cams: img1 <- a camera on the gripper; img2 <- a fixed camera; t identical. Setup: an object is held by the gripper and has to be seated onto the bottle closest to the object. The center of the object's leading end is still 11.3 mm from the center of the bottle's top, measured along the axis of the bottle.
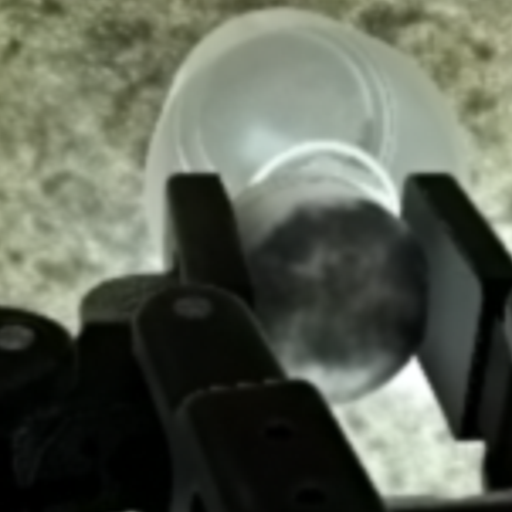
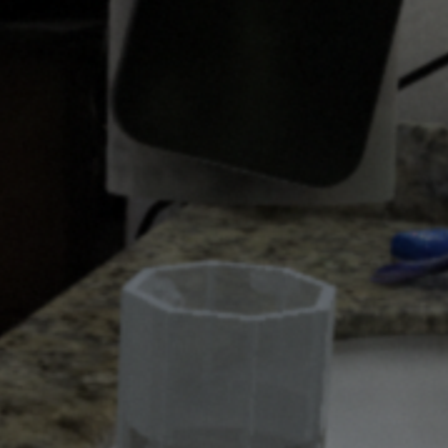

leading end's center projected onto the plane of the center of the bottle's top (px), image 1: (296, 250)
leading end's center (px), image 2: (250, 192)
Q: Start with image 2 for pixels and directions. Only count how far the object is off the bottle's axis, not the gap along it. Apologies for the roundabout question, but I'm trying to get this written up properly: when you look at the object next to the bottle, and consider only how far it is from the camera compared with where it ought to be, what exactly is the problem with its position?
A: It's too close to the camera
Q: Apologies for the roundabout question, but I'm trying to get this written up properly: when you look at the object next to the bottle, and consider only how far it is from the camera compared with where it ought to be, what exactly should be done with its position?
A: Move it farther from the camera
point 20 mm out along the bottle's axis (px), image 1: (344, 278)
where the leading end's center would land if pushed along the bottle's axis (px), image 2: (245, 301)
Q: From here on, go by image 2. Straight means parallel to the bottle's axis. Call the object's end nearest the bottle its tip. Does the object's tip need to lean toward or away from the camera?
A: It needs to lean away from the camera.
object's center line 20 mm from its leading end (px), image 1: (328, 303)
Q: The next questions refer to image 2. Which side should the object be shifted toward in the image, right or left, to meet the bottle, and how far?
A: Left, 2 mm
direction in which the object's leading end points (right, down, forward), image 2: [-0.03, 1.00, 0.08]
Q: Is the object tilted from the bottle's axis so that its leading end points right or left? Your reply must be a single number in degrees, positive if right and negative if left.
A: 1
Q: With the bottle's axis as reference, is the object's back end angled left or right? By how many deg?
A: left, 1°
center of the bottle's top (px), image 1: (332, 247)
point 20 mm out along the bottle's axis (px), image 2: (238, 99)
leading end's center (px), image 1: (301, 267)
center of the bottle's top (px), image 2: (231, 286)
